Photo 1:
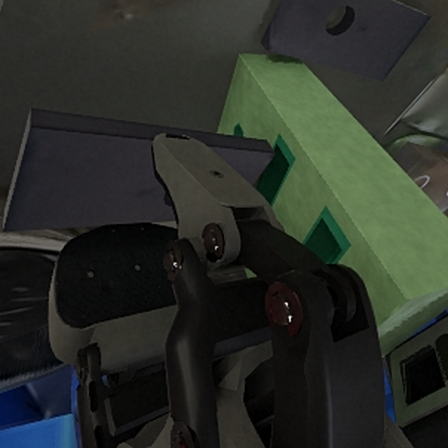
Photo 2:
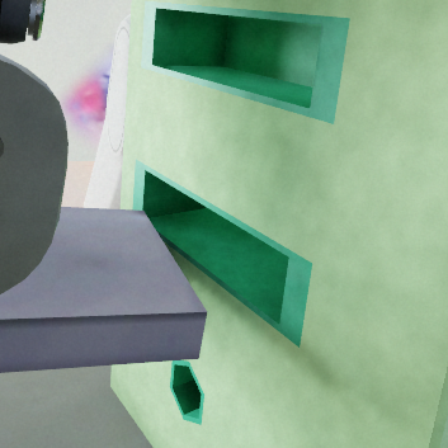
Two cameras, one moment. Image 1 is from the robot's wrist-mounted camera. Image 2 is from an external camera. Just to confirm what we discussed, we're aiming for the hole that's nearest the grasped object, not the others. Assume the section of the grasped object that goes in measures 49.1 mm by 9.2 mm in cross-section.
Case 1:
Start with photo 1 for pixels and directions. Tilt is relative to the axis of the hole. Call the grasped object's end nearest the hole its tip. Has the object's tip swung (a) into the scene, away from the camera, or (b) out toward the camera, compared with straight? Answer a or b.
a

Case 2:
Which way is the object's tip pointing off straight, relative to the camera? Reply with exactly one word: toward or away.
away

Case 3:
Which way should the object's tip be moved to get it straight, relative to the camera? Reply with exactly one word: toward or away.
toward

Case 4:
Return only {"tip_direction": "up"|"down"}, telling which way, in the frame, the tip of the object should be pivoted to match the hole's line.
{"tip_direction": "up"}

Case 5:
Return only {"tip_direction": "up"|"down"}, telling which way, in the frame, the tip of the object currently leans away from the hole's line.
{"tip_direction": "down"}

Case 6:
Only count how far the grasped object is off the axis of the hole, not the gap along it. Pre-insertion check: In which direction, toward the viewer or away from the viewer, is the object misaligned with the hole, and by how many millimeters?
Away from the viewer, 3.7 mm

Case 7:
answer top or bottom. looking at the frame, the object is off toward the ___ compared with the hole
top
